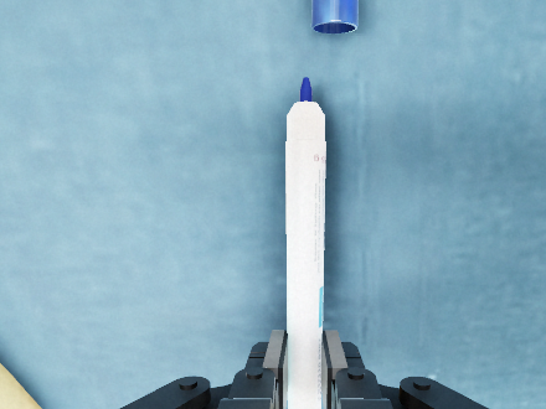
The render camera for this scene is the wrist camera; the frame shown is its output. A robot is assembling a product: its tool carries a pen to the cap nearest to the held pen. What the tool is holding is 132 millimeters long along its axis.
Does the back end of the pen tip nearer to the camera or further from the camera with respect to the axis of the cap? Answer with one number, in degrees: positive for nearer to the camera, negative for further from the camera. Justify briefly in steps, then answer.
If it were straight, the pen would be seen about 83° from end-on
It's seen about 76° from end-on
Its back end leans 83 - 76 = 7° nearer to the camera, so its leading end points further from the camera
Answer: 7
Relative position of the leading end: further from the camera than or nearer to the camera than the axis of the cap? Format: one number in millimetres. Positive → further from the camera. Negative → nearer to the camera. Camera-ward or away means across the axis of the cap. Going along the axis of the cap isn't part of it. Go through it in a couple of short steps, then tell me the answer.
Leading end at [306, 78], cap at [334, 28]
Gap along the axis ≈ 14.5 mm
Pushed straight in, it lands at [306, 26]
Its miss has a component of 1.7 px nearer to the camera
Scale that way ≈ 0.79 px/mm
Offset = 1.7 / 0.79 = 2.2 mm
Answer: -2.2
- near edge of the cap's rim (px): [335, 22]
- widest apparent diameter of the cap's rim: 42 px
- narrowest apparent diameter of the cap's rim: 11 px
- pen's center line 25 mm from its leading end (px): [305, 156]
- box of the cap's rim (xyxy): [313, 22, 355, 33]
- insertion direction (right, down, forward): [0.00, -0.93, -0.37]
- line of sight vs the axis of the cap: 78°
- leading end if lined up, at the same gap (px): [333, 78]
